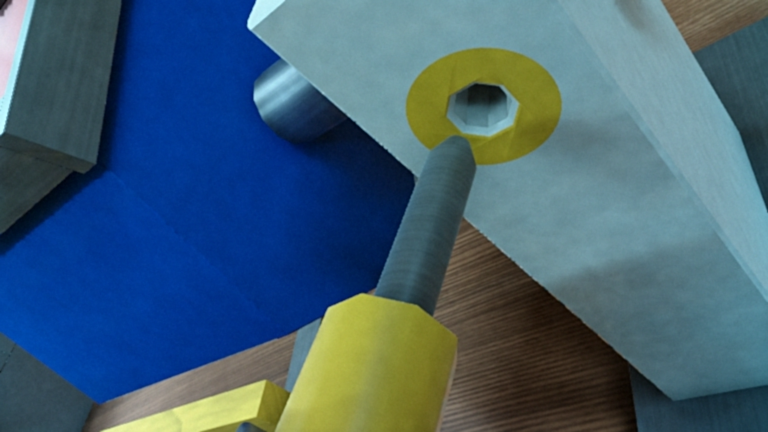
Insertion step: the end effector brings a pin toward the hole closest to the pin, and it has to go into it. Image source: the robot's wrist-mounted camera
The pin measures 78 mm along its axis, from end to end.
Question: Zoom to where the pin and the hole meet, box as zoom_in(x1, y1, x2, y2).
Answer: zoom_in(290, 0, 620, 330)
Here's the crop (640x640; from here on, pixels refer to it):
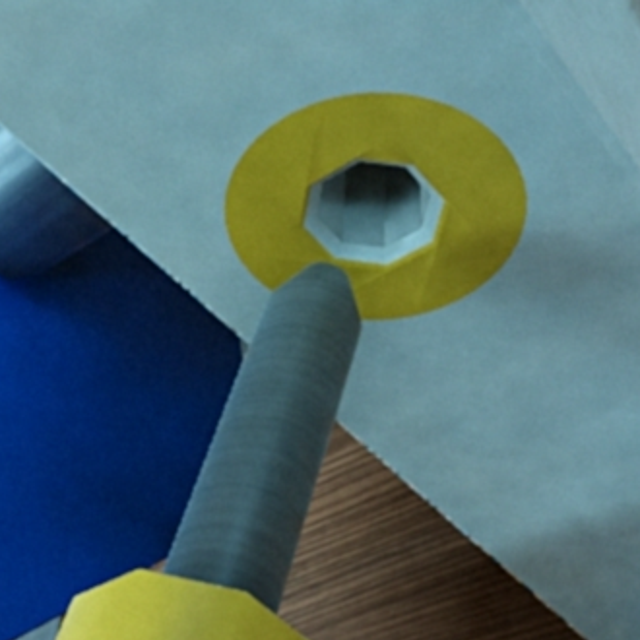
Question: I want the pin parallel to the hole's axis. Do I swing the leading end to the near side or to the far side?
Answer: near side
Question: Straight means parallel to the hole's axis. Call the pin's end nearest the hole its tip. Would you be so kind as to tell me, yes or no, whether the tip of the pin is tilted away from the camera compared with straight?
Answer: Yes
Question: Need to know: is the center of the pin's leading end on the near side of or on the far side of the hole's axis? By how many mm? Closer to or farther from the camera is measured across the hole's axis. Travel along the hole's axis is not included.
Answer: 0.9 mm to the near side
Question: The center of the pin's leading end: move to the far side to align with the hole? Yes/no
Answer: yes
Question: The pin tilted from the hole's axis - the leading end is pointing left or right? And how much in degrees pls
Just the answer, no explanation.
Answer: 11 degrees right
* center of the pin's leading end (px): (326, 279)
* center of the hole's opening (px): (372, 217)
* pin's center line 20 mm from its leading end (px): (265, 459)
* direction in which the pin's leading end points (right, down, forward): [0.30, -0.72, 0.63]
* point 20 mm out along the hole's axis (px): (369, 392)
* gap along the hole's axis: 8.7 mm
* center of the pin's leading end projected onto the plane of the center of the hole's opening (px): (329, 209)
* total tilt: 11 degrees
